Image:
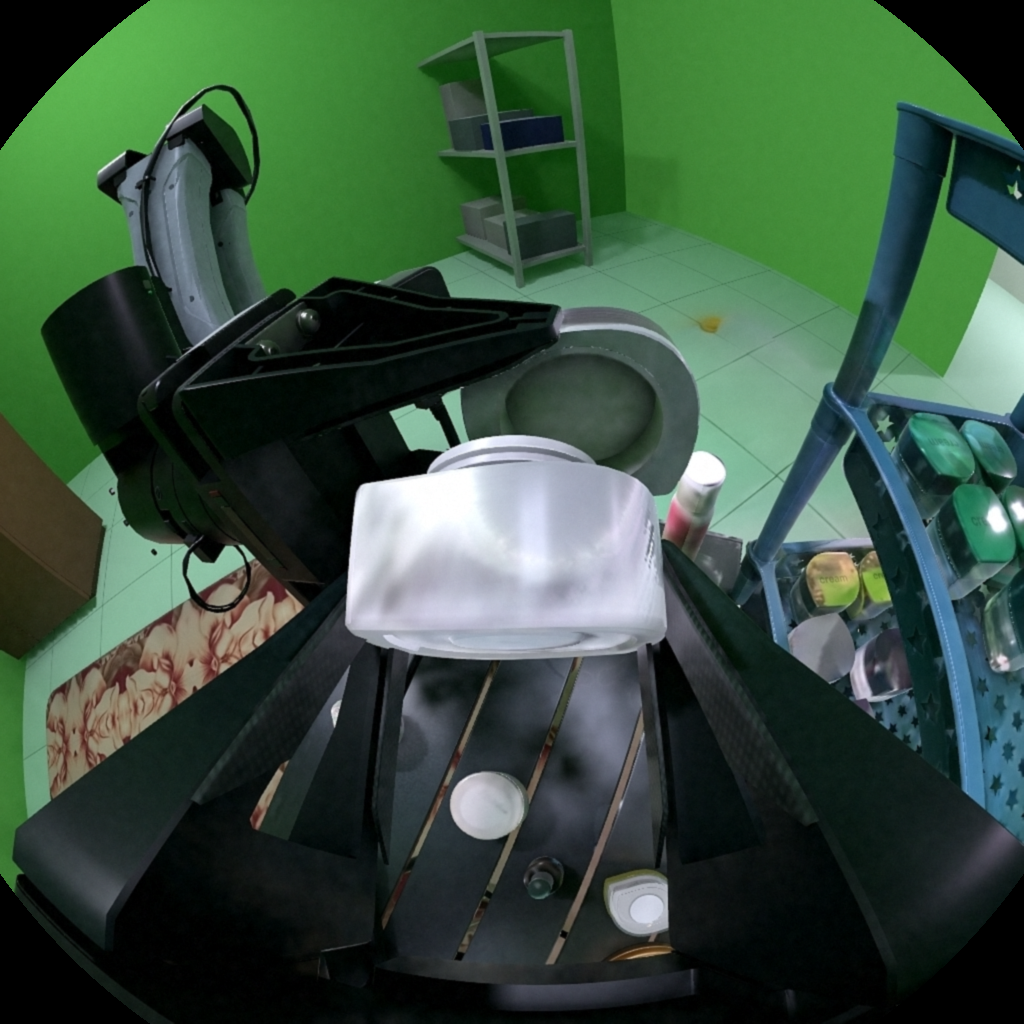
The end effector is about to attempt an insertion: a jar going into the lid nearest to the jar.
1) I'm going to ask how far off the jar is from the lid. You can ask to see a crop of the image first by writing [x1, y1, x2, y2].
[340, 260, 770, 690]
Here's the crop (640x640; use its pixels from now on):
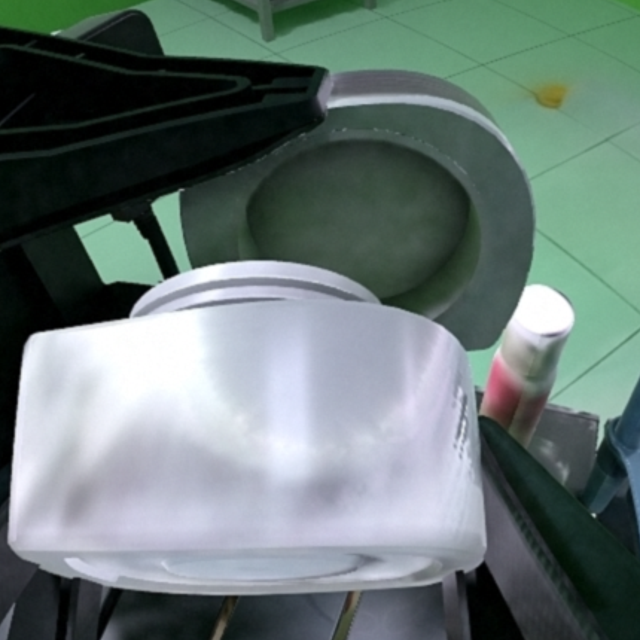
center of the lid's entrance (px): (360, 250)
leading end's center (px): (258, 334)
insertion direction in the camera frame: [0.10, -0.72, 0.69]
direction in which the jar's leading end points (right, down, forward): [0.00, -0.91, 0.41]
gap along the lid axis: 17.4 mm
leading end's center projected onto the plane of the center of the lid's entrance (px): (268, 260)
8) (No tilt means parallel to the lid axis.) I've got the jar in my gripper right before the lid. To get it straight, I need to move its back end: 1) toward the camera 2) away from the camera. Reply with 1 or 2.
1
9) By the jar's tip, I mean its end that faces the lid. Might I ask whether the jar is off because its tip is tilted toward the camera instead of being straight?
Yes
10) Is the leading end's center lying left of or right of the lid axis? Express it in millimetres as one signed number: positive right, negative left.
-14.2
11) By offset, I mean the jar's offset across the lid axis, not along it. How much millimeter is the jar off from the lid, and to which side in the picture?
14.2 mm to the left
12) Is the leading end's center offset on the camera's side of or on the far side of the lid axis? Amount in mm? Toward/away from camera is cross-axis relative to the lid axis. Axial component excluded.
far side, 2.8 mm
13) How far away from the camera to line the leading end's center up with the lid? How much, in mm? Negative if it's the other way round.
-2.8
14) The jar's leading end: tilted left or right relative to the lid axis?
left
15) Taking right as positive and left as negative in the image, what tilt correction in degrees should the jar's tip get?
5°
